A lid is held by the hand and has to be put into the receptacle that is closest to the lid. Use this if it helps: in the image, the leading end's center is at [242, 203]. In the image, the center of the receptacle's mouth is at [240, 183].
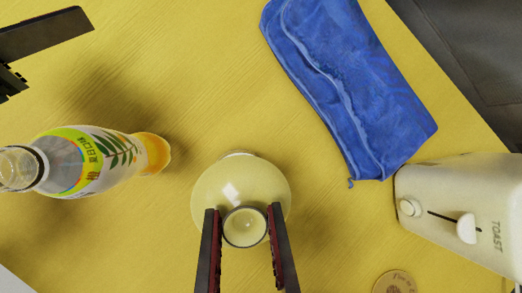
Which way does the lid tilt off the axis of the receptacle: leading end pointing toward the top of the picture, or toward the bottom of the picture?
up

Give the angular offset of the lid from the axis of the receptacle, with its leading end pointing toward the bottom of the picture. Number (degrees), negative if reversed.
-9

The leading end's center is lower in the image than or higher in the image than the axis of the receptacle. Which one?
higher

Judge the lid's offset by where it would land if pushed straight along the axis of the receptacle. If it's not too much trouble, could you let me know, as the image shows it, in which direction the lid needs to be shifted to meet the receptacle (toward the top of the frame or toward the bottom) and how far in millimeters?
Toward the bottom of the frame, 13.3 mm

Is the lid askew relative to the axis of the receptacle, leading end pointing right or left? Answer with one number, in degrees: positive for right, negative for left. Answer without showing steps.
-2

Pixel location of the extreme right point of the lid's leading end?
[290, 200]

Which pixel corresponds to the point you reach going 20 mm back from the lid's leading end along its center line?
[244, 217]

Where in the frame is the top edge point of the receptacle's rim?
[240, 153]

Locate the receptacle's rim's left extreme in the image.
[209, 184]

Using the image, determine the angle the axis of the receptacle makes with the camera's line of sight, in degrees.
12 deg

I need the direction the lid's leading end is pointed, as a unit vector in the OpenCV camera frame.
[-0.14, -0.17, 0.97]

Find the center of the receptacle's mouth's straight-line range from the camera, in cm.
27.4 cm

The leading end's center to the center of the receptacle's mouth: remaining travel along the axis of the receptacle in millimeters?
Hard to tell when looking along the axis: about 107 to 135 mm. A side view would settle it.

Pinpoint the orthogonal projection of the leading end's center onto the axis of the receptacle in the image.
[241, 220]

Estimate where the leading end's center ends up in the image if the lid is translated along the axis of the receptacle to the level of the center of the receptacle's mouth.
[241, 174]

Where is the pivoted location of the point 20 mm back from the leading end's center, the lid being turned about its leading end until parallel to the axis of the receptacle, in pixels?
[243, 213]
